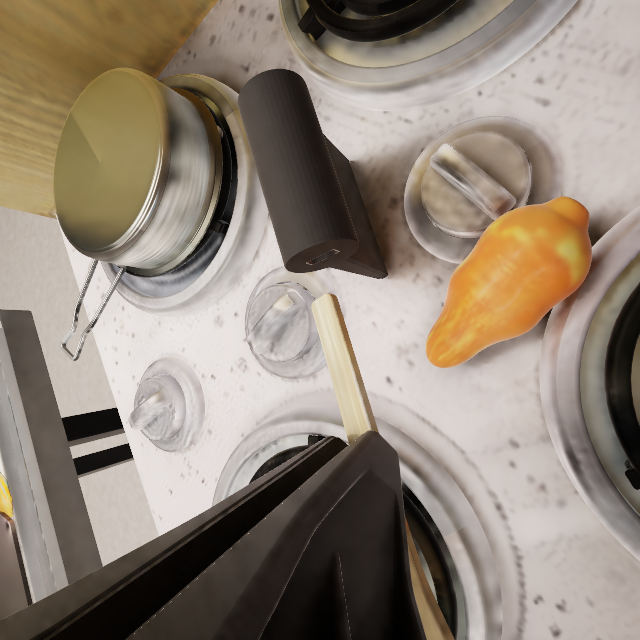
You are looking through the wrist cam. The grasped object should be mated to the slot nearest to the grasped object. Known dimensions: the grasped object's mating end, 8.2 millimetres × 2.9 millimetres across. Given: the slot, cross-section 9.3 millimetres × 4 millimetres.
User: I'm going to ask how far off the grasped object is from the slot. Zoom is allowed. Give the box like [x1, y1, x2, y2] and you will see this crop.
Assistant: [210, 180, 410, 380]
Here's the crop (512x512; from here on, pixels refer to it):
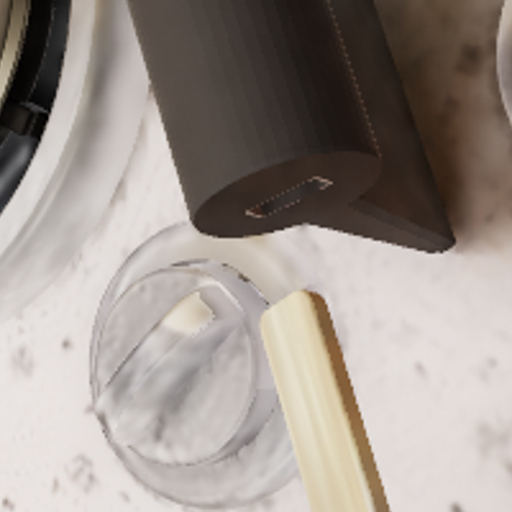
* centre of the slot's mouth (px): (288, 198)
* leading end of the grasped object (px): (287, 303)
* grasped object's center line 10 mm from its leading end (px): (311, 383)
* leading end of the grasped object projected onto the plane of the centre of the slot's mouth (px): (258, 207)
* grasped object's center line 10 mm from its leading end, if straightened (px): (313, 387)

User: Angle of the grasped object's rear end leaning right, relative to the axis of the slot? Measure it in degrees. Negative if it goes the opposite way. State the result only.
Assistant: 0

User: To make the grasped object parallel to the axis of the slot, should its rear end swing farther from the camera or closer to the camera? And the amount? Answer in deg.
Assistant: 12° farther

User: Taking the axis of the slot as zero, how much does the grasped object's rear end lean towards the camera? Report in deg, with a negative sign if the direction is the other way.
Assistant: 12

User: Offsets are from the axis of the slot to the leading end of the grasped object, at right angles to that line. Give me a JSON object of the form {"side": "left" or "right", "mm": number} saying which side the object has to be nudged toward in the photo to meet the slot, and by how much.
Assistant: {"side": "right", "mm": 3.6}

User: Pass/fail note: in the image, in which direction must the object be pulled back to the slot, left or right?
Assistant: Right
